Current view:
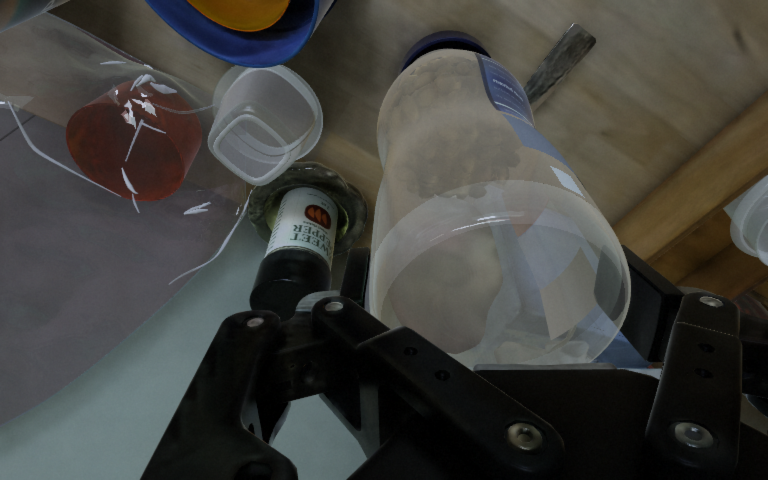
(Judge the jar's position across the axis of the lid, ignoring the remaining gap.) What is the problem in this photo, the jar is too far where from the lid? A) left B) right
A

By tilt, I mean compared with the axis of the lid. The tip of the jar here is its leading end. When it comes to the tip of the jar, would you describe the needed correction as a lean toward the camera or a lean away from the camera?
Toward
